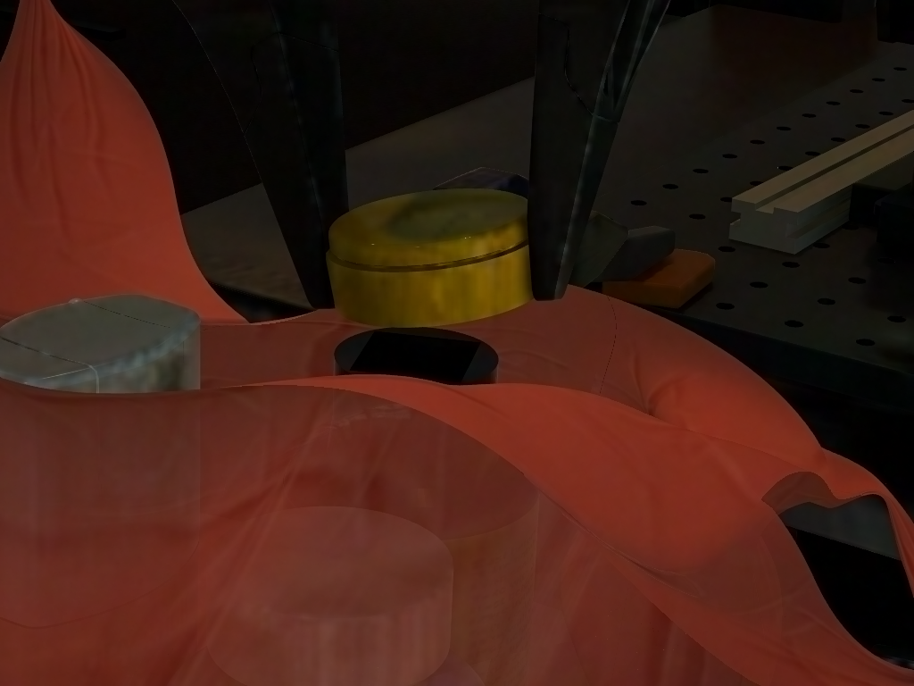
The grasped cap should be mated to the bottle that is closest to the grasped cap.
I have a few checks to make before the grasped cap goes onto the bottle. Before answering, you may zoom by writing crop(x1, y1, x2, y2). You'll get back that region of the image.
crop(250, 80, 600, 430)
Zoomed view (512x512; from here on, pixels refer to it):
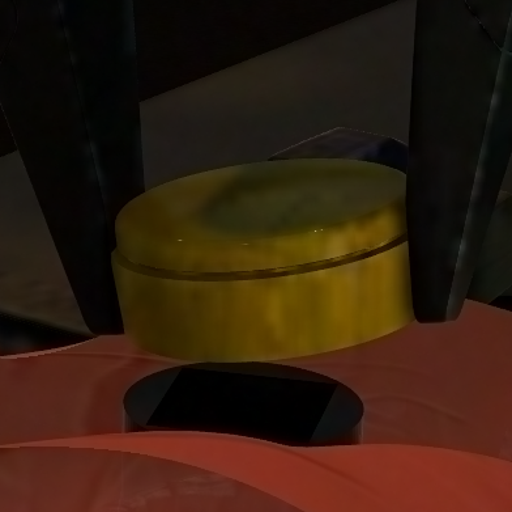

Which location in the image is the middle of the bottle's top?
[243, 403]

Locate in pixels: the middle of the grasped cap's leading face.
[278, 310]

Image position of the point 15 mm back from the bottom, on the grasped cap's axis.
[264, 197]

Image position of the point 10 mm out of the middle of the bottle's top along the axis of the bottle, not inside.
[246, 330]

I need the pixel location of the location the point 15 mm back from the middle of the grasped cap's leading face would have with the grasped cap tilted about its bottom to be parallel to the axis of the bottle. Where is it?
[283, 198]

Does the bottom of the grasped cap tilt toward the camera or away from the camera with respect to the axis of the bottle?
Toward

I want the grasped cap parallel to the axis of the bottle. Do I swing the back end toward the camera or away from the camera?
Toward

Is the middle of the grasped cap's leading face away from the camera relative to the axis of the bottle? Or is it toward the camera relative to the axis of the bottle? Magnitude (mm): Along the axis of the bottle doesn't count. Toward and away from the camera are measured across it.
Toward, 1.0 mm

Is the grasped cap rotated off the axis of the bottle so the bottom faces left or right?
Right

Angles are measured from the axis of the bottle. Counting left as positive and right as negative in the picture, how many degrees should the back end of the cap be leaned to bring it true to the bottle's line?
-9°

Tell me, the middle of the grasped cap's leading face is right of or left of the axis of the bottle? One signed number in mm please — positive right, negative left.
+3.9

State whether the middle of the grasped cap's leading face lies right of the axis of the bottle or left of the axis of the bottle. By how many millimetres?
Right, 3.9 mm

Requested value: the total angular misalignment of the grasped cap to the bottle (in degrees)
9°
